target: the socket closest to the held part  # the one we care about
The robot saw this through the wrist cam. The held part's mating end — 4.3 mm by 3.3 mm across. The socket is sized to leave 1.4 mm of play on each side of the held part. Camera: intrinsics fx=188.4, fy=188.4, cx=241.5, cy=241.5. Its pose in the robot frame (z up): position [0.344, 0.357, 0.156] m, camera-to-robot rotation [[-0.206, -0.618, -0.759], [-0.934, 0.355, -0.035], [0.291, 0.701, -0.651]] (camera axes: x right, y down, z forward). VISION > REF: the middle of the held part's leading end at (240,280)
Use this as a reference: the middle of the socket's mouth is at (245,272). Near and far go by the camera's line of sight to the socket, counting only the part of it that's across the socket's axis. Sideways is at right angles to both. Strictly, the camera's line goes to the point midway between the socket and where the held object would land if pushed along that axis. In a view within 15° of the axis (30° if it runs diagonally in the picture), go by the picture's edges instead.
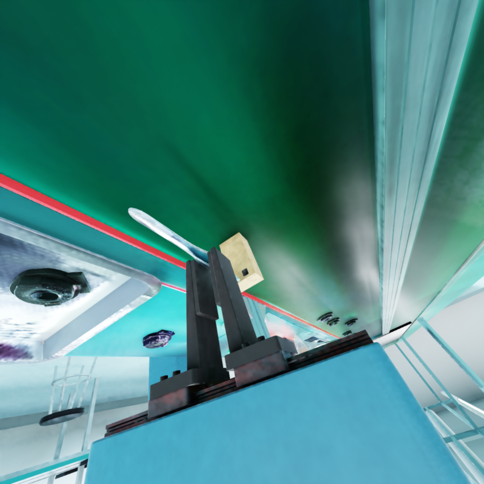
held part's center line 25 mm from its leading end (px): (228,273)
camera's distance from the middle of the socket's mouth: 20.0 cm
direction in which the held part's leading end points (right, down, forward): [0.42, 0.44, 0.80]
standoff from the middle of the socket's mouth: 1.7 mm
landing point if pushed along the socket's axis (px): (241,281)
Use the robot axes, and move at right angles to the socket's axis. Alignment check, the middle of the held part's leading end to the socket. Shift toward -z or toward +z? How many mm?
-z, 6.8 mm
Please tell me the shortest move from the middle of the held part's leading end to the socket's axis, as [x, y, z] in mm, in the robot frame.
[2.4, -7.2, -6.8]
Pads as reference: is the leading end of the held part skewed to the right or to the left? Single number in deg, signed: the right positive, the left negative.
+1
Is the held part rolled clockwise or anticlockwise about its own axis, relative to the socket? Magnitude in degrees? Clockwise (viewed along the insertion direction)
Hard to tell from this view: somewhere between 38 degrees clockwise and 32 degrees anticlockwise. I'd look again from closer, or from another side.
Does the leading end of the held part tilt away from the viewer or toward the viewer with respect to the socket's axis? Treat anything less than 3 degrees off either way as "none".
away
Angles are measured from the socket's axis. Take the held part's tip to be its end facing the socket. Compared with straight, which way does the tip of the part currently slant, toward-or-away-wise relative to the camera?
Away from the camera
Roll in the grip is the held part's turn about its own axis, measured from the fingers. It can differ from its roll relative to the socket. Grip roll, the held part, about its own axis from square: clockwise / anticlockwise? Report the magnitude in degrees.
Unclear from this view: somewhere between 11 degrees clockwise and 59 degrees anticlockwise. I'd look again from closer, or from another side.
